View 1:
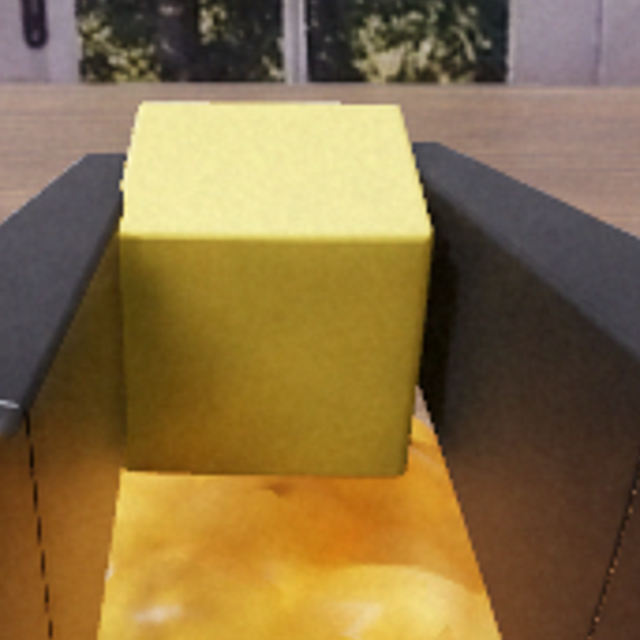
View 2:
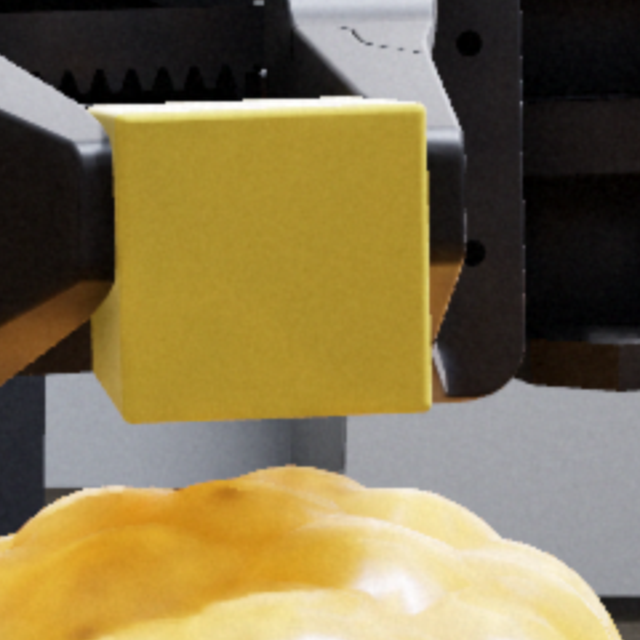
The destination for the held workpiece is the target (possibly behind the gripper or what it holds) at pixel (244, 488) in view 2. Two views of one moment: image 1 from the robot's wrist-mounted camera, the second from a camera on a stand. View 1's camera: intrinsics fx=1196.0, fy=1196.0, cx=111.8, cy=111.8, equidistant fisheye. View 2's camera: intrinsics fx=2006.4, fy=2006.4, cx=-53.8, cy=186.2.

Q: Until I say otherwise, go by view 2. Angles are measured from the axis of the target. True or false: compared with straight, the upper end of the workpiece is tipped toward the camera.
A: False
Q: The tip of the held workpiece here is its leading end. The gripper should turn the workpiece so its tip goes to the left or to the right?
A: So the tip goes to the left.
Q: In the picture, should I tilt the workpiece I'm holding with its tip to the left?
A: Yes
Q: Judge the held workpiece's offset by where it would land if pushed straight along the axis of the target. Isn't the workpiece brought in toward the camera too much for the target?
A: Yes
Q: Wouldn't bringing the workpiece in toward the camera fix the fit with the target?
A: No
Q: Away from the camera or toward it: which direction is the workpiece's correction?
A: Away from the camera.
